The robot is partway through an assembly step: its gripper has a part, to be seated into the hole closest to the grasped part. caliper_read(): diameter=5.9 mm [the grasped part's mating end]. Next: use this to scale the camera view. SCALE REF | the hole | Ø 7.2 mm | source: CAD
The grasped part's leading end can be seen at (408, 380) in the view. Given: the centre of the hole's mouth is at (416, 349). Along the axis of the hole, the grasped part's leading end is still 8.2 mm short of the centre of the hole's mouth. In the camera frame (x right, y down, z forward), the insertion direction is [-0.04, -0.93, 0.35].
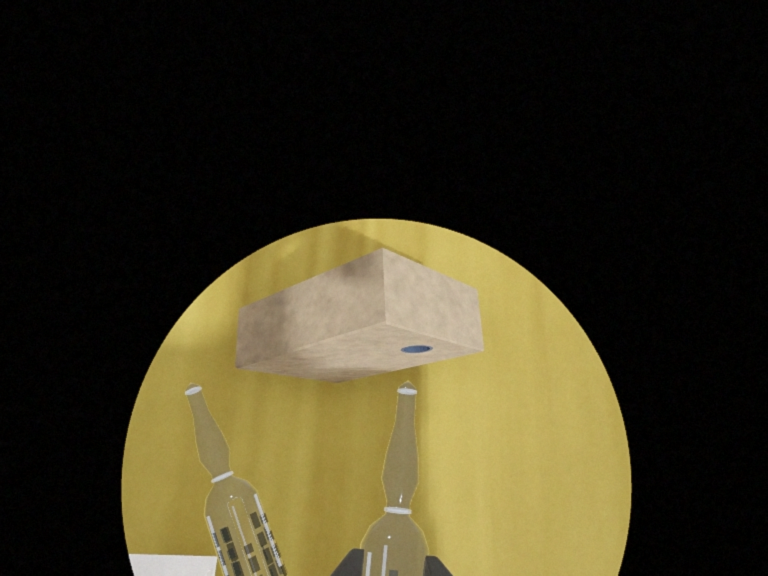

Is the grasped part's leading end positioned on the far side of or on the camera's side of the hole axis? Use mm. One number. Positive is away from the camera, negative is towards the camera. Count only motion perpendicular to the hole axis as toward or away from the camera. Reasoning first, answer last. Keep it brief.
Leading end at (408, 380), hole at (416, 349)
Gap along the axis ≈ 8.2 mm
Pushed straight in, it lands at (406, 350)
Its miss has a component of 0.2 px away from the camera
Scale that way ≈ 0.87 px/mm
Offset = 0.2 / 0.87 = 0.2 mm
Answer: 0.2

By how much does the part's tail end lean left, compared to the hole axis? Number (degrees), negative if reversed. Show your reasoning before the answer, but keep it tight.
Leading end at (408, 380)
30 mm back along its center line: (398, 501)
If it were straight, that would be at (415, 502)
The difference has a component of 16.6 px left
At about 4.06 px/mm, that's 16.6 / 4.06 = 4.1 mm
Its tail end leans asin(4.1 / 30) = 8° that way, so its leading end points right
Answer: 8

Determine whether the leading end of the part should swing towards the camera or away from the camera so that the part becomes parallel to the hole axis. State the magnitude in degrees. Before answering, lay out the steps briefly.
If it were straight, the part would be seen about 80° from end-on
It's seen about 81° from end-on
Its tail end leans 81 - 80 = 1° away from the camera, so its leading end points towards the camera
Answer: away, 1°
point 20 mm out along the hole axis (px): (421, 425)
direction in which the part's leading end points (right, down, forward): [0.09, -0.94, 0.33]
